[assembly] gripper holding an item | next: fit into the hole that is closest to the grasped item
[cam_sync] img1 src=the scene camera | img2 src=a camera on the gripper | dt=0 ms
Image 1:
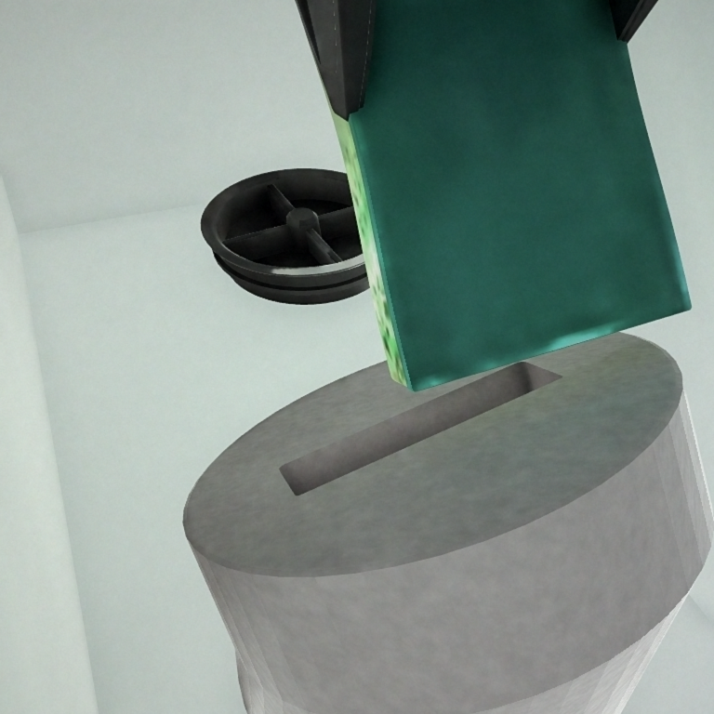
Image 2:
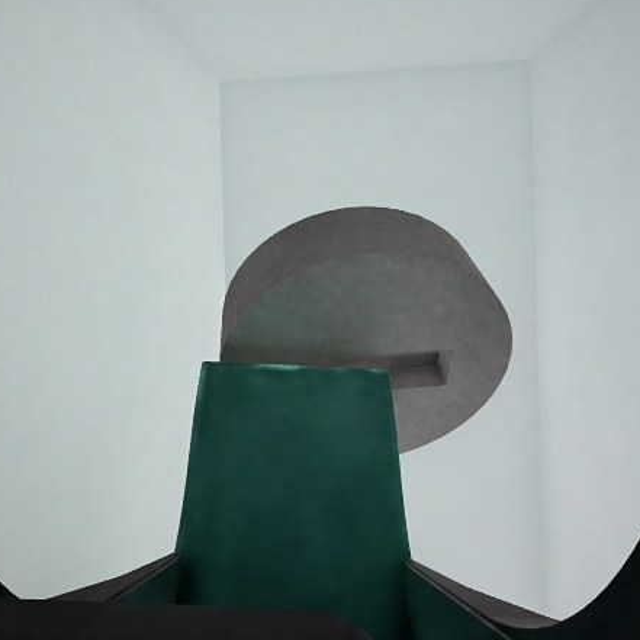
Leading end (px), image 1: (539, 347)
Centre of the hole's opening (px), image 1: (418, 422)
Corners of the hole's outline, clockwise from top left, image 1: (277, 467), (521, 360), (564, 376), (296, 496)
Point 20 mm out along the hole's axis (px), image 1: (393, 347)
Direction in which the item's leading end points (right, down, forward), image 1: [0.26, 0.96, 0.13]
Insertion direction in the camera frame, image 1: [0.32, 0.91, 0.27]
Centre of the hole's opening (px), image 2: (366, 374)
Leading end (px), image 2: (294, 379)
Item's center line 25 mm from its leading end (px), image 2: (293, 444)
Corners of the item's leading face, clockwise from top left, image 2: (201, 360), (388, 368), (380, 398), (205, 391)
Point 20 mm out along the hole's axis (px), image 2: (377, 416)
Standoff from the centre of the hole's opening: 9.6 mm
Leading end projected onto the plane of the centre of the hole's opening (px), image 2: (292, 360)
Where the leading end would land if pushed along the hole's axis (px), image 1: (549, 384)

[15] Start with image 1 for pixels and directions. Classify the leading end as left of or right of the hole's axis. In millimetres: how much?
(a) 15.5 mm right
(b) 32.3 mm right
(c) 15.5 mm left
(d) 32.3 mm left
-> b

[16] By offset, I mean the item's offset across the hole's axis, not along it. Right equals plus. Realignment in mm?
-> -32.3 mm

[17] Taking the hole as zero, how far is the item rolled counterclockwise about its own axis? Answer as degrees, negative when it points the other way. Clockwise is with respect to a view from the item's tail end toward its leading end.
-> -4

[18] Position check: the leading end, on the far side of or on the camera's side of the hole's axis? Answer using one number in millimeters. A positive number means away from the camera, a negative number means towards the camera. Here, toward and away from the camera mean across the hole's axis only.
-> -0.2

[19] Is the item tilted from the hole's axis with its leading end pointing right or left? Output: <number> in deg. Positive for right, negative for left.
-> -3

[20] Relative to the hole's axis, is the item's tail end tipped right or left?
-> Right

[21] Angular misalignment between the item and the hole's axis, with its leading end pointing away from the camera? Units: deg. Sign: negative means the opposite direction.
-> -9

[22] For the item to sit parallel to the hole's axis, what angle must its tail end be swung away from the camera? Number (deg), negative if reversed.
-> -9

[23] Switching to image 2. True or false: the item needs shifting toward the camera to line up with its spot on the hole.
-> False
